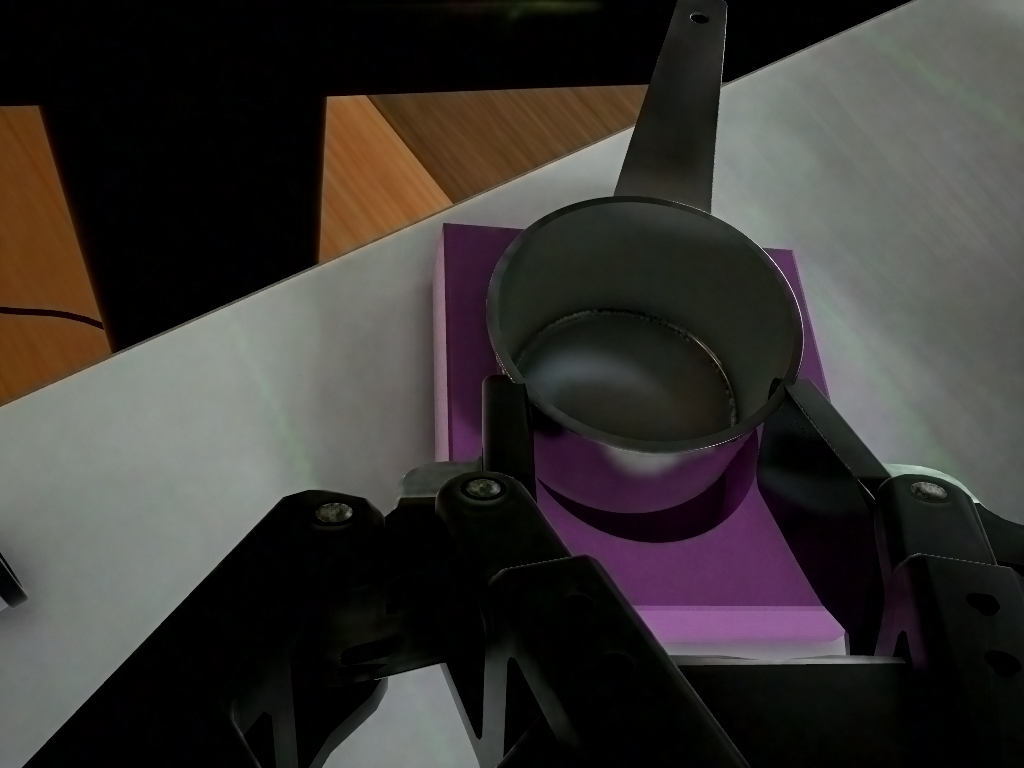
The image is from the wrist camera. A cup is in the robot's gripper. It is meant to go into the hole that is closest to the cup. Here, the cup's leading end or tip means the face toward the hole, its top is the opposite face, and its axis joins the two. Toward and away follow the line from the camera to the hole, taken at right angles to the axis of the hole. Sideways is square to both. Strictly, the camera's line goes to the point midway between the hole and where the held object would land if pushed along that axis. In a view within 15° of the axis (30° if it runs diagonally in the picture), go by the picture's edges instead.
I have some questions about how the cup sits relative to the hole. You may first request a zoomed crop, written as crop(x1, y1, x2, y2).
crop(290, 140, 880, 730)
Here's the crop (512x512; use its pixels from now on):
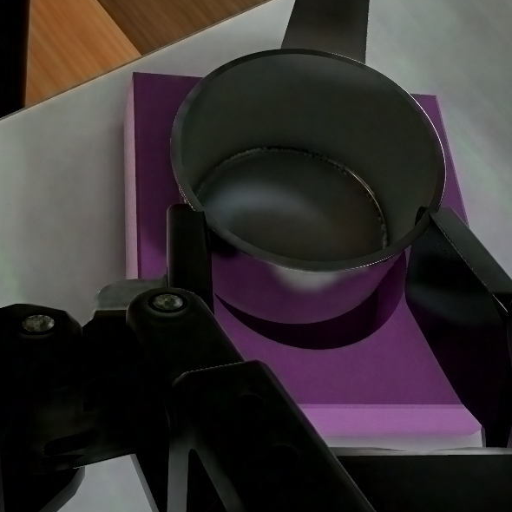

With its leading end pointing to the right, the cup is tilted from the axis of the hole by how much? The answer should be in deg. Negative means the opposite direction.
8

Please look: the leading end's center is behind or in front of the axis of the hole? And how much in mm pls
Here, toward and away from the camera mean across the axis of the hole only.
In front, 4 mm

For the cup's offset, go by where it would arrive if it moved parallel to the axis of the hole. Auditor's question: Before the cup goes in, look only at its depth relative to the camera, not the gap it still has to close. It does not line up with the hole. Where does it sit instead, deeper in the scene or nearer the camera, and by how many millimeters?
Nearer the camera, 4 mm

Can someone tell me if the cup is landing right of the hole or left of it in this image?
It's landing left of it.

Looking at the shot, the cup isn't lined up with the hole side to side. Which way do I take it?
Right

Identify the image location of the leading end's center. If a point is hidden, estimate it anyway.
x=285, y=231

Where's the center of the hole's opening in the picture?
x=302, y=245

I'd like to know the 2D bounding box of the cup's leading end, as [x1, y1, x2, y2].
[182, 147, 389, 326]

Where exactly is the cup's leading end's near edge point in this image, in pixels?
x=236, y=312

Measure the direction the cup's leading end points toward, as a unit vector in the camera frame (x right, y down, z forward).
[-0.05, 0.55, 0.84]

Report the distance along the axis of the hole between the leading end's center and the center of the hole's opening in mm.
8 mm

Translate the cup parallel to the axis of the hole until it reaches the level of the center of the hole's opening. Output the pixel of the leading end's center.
x=276, y=247
